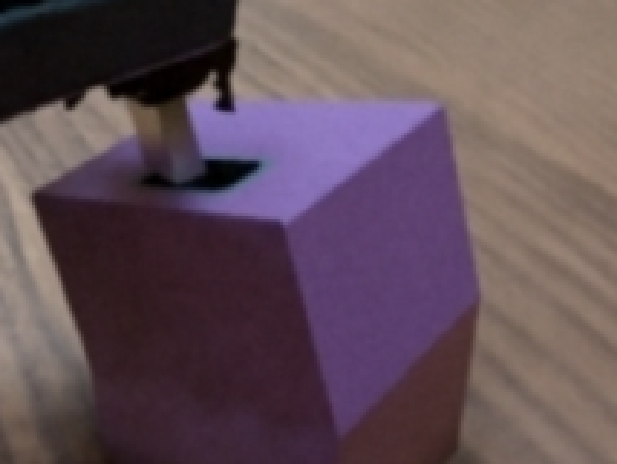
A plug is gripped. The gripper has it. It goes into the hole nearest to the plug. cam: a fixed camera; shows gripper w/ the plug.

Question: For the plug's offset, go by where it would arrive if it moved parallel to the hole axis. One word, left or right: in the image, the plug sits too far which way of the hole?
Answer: left

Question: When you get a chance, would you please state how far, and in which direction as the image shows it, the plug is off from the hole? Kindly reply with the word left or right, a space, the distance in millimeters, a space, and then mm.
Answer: left 3.2 mm

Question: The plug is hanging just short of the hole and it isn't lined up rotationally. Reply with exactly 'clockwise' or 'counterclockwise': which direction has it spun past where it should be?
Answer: clockwise
